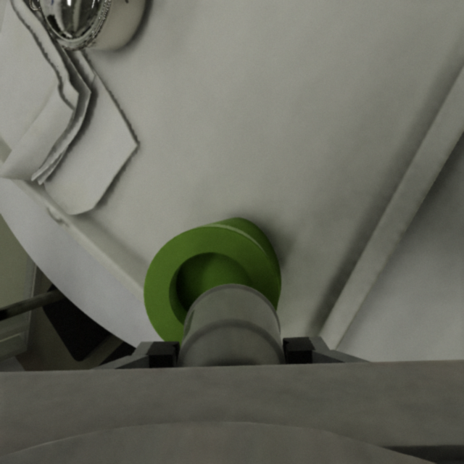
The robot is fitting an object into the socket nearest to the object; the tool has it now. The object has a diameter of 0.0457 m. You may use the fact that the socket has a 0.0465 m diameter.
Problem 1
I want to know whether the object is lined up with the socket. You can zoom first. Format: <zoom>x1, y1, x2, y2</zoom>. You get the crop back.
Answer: <zoom>100, 190, 350, 440</zoom>
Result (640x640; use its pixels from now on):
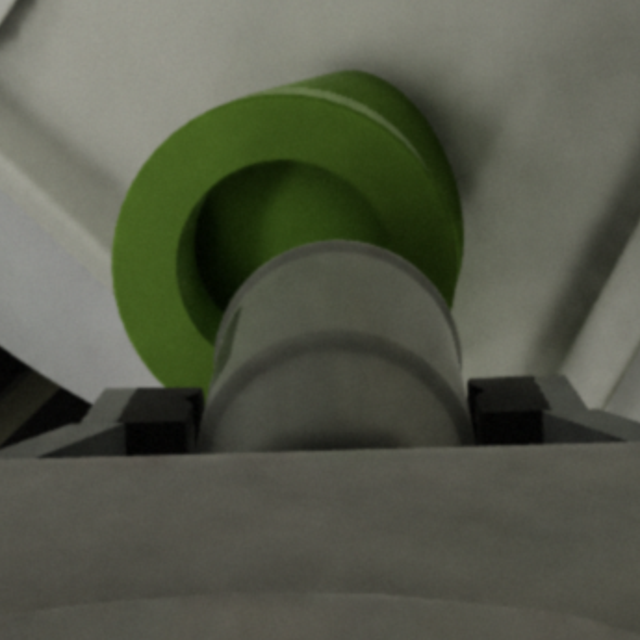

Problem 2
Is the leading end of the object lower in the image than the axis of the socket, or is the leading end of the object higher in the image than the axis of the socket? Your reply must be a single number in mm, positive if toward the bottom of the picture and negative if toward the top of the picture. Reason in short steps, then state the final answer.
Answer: Leading end at (337, 360), socket at (283, 267)
Gap along the axis ≈ 29.5 mm
Pushed straight in, it lands at (340, 318)
Its miss has a component of 51.1 px toward the bottom of the picture
Scale that way ≈ 4.58 px/mm
Offset = 51.1 / 4.58 = 11.2 mm
Answer: 11.2

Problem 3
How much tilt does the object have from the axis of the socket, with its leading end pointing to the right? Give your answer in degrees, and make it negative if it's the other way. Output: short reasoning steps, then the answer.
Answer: Leading end at (337, 360)
30 mm back along its center line: (336, 418)
If it were straight, that would be at (334, 420)
The difference has a component of 2.9 px to the right
At about 6.39 px/mm, that's 2.9 / 6.39 = 0.5 mm
Its back end leans asin(0.5 / 30) = 1° that way, so its leading end points to the left
Answer: -1

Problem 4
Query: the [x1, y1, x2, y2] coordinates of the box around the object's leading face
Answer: [215, 239, 460, 481]

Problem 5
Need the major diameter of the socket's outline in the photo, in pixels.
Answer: 216

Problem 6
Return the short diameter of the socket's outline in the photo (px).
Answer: 212

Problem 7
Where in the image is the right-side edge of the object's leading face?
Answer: (460, 361)

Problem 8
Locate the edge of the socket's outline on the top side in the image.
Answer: (283, 159)

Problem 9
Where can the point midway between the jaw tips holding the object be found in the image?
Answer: (336, 427)

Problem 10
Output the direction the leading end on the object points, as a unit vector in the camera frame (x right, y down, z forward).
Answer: [0.01, -0.05, 1.00]
